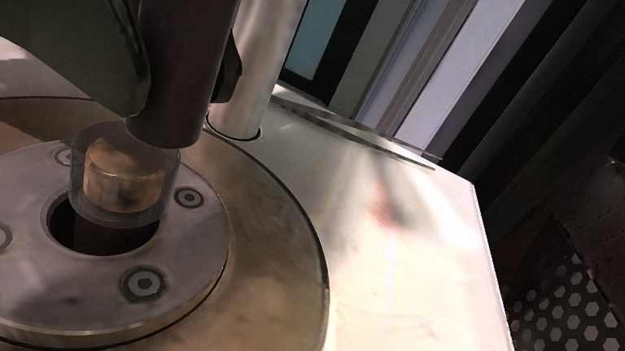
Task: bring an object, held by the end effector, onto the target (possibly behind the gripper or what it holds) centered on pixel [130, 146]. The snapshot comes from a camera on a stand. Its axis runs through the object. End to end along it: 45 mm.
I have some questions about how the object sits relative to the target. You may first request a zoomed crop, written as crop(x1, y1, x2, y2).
crop(0, 0, 320, 320)
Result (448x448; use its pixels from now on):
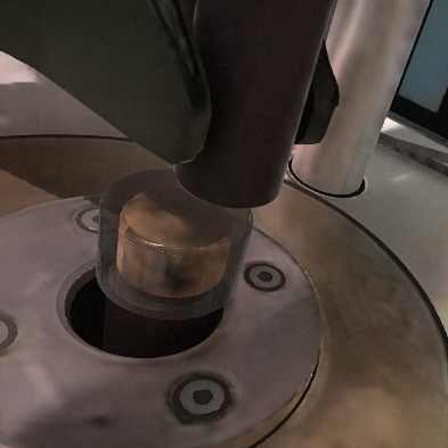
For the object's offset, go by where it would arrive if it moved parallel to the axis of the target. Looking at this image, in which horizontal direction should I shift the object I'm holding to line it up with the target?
To the left.
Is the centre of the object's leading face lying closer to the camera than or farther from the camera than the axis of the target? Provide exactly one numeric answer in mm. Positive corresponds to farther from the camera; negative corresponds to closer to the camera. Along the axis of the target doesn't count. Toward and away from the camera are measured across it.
1.8
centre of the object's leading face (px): (228, 179)
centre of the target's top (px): (182, 204)
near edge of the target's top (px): (172, 248)
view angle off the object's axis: 56.6 deg
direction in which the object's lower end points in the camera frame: [-0.39, 0.75, 0.54]
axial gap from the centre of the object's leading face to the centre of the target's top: 5.8 mm
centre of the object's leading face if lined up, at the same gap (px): (186, 177)
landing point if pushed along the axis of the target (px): (223, 205)
